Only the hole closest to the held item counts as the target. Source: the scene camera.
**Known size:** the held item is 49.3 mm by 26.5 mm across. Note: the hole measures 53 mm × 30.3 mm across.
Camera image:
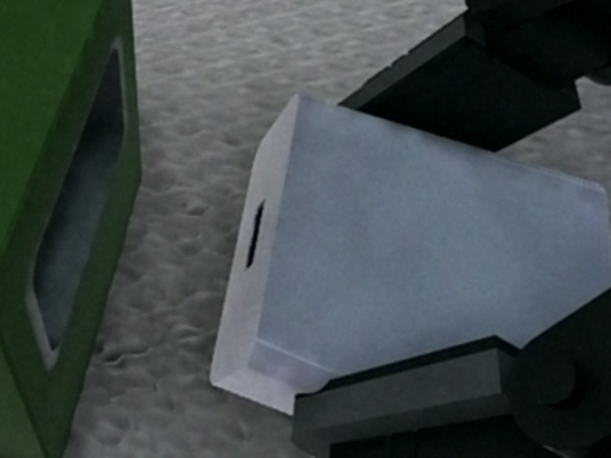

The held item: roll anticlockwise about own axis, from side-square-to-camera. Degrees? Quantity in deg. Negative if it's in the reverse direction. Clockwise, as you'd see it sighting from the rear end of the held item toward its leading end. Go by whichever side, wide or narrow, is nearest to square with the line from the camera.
-23.4
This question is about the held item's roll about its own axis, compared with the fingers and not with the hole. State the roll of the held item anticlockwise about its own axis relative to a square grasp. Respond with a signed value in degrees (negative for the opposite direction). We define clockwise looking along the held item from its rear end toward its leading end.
10.4
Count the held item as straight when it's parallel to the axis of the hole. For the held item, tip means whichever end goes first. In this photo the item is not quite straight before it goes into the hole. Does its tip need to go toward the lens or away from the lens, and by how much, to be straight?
Away from the lens, 11.7°
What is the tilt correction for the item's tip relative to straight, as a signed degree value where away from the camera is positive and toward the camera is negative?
+11.7°
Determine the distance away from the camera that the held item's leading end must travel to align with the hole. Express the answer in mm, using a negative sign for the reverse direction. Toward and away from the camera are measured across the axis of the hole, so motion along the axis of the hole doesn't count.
-3.8
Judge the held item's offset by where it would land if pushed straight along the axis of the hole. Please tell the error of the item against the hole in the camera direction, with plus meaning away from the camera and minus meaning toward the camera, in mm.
+3.8 mm
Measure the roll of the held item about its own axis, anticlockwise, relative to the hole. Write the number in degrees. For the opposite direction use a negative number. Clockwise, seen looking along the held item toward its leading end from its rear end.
10.2
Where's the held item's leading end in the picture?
(254, 234)
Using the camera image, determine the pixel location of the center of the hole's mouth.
(87, 190)
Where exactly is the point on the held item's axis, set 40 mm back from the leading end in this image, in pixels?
(496, 317)
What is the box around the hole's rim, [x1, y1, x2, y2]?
[29, 37, 125, 360]
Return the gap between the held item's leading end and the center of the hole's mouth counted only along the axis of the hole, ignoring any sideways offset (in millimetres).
30.1 mm
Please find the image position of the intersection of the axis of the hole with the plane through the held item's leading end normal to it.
(256, 225)
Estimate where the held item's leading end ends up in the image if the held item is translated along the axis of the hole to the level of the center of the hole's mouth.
(90, 200)
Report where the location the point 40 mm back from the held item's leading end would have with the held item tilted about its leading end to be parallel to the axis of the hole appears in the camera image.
(524, 290)
